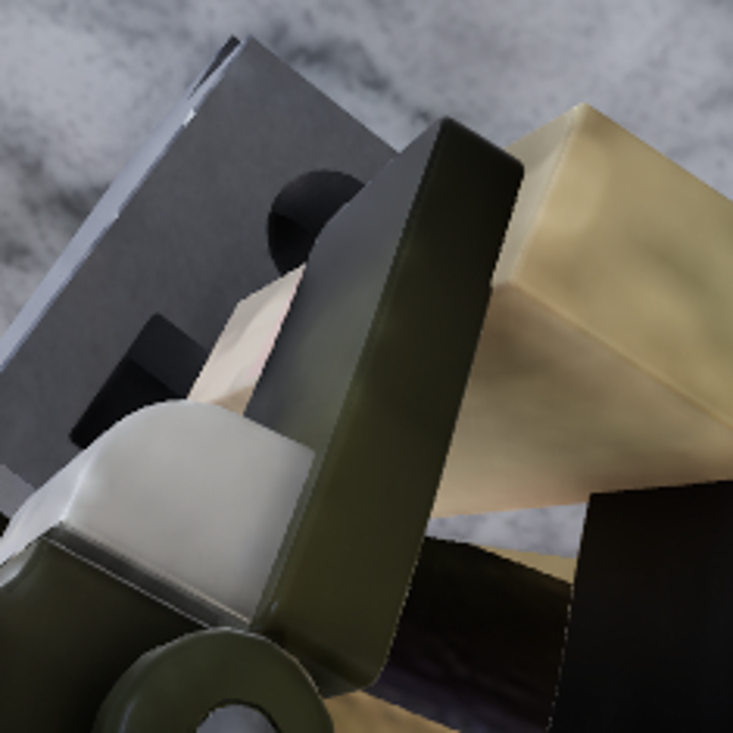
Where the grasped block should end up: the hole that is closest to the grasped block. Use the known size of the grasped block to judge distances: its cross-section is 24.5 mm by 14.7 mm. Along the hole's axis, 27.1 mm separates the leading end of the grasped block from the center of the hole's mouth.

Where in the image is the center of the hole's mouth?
(202, 441)
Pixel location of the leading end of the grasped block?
(298, 412)
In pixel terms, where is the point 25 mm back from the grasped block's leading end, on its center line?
(389, 383)
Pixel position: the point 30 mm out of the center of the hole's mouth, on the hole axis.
(284, 415)
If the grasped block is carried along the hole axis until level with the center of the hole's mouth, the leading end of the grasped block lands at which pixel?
(222, 435)
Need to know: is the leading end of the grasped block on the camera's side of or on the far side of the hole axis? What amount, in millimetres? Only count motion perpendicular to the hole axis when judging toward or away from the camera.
far side, 2.9 mm
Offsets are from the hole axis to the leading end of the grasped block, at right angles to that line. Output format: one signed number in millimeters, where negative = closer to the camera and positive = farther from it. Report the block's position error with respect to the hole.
2.9
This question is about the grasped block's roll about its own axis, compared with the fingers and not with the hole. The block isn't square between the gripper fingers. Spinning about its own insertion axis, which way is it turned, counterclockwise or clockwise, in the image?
clockwise
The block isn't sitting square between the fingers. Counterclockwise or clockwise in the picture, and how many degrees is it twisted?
Clockwise, 2°
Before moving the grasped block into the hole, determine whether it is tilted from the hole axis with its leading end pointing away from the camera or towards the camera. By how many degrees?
away, 1°
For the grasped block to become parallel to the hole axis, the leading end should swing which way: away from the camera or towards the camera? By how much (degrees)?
towards, 1°
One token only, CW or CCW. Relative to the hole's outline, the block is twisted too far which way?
CCW
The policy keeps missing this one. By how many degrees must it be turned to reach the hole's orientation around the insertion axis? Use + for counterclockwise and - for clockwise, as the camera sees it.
-5°
